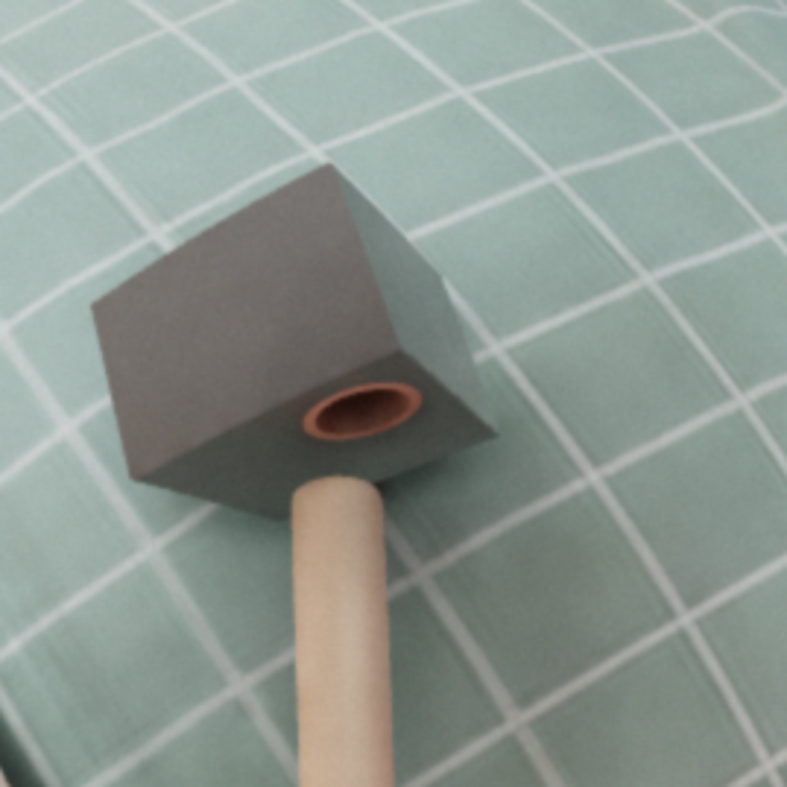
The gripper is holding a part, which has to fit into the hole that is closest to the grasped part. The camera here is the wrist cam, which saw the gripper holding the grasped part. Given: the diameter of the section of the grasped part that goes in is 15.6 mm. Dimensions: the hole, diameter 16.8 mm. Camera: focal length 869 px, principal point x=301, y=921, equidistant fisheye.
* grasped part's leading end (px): x=336, y=486
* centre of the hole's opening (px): x=362, y=412
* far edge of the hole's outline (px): x=367, y=430
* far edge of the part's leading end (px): x=340, y=500
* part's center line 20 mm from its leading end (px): x=340, y=595
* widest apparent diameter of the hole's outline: 98 px
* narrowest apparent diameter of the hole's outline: 39 px
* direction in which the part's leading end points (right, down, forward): [-0.03, -0.99, -0.13]
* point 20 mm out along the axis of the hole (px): x=393, y=515
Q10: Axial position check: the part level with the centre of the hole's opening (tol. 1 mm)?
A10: no
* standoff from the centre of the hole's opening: 11 mm
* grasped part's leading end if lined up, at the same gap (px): x=379, y=466
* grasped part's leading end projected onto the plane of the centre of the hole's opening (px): x=320, y=434
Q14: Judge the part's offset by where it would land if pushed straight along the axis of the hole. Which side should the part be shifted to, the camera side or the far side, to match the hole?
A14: The camera side, 4 mm.
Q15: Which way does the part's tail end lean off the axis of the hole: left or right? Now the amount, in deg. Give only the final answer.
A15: left, 12°
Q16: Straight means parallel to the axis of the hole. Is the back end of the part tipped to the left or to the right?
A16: left
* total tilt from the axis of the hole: 12°
